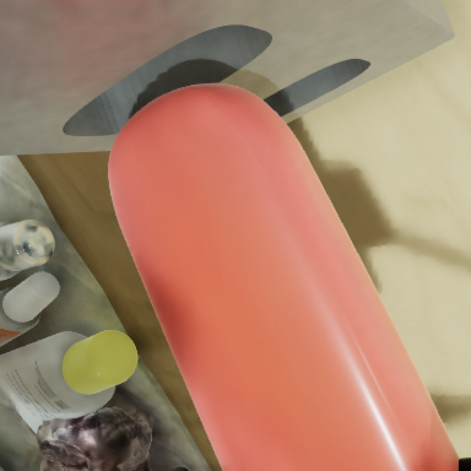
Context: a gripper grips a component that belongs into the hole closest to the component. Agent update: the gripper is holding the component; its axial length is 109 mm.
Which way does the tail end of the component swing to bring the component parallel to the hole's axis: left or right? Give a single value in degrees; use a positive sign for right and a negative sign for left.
-4.7

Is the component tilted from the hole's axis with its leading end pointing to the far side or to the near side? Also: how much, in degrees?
near side, 5.1°

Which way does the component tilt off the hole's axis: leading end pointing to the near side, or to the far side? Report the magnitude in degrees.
near side, 5.1°

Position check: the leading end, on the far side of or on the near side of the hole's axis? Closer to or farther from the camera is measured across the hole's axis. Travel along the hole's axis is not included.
near side

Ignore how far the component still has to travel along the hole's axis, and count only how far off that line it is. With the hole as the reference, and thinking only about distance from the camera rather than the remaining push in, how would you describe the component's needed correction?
Further from the camera

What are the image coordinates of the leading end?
x=165, y=99

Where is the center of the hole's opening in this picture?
x=163, y=88

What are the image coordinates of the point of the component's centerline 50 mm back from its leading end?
x=292, y=374

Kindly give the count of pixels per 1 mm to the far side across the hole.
2.0

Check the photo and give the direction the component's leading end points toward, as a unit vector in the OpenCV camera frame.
[-0.41, -0.91, -0.09]

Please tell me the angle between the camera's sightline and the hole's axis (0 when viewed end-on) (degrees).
71.0°

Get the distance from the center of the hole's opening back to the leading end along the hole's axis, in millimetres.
3 mm

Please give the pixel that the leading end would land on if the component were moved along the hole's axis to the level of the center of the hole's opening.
x=159, y=81

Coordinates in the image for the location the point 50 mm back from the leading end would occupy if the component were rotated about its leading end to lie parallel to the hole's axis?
x=273, y=391
